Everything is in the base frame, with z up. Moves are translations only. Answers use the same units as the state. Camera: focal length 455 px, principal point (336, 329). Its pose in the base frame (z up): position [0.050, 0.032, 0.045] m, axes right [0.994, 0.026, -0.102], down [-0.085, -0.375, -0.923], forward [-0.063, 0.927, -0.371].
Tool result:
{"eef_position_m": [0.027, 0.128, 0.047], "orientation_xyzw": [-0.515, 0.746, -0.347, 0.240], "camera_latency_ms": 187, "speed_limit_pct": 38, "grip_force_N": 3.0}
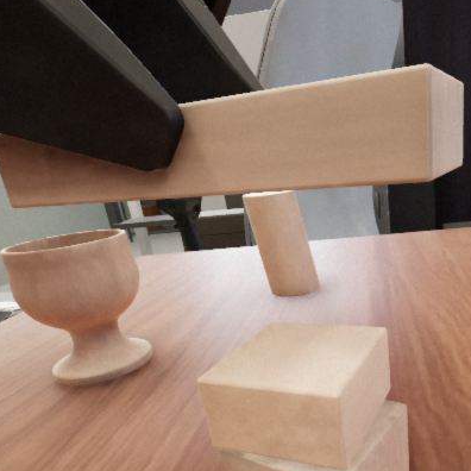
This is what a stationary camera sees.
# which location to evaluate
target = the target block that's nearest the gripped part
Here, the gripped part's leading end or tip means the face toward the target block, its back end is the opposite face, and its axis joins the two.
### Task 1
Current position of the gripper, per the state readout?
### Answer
[0.027, 0.128, 0.047]
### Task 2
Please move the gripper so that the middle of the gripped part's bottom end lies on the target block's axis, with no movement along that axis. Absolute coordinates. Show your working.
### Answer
Now at [0.027, 0.128, 0.047]
Move by [0.012, -0.014, 0.000]
x: 0.027 + 0.012 = 0.039
y: 0.128 - 0.014 = 0.114
z: 0.047 + 0.000 = 0.047
So: [0.039, 0.114, 0.047]
